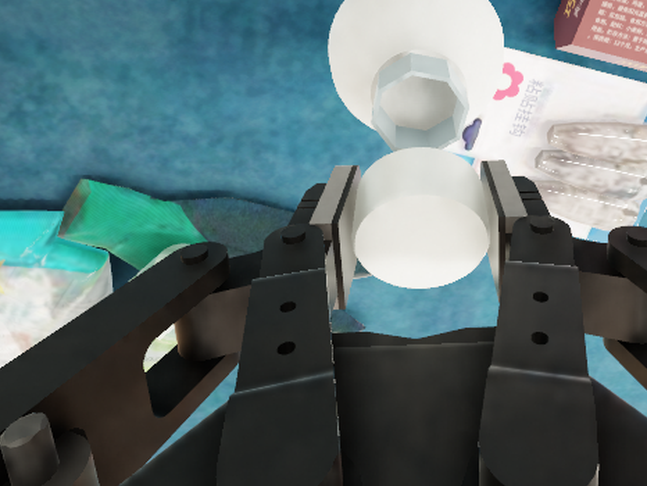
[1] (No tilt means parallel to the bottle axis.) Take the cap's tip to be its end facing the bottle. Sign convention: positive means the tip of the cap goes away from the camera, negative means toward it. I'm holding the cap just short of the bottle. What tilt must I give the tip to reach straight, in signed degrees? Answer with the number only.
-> 5.0
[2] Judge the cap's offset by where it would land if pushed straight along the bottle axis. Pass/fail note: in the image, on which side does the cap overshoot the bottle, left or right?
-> Left
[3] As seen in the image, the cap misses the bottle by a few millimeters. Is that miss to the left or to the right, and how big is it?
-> To the left, 1 mm
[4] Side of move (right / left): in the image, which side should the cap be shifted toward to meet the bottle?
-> Right
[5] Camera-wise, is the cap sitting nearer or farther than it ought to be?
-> farther
